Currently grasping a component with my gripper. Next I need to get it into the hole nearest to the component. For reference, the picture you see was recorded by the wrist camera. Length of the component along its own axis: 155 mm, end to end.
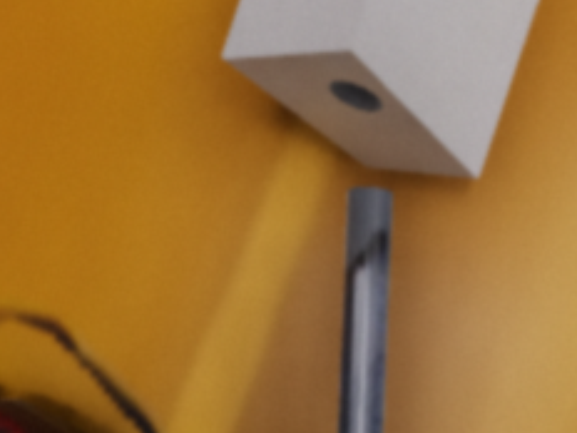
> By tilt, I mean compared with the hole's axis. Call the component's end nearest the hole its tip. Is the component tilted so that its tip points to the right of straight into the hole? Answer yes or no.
no
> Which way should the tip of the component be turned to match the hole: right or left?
Right
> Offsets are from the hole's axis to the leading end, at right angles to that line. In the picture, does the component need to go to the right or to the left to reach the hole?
It needs to go to the left.
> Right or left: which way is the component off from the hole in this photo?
It's off to the right.
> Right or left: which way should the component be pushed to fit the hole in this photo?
It should be pushed to the left.
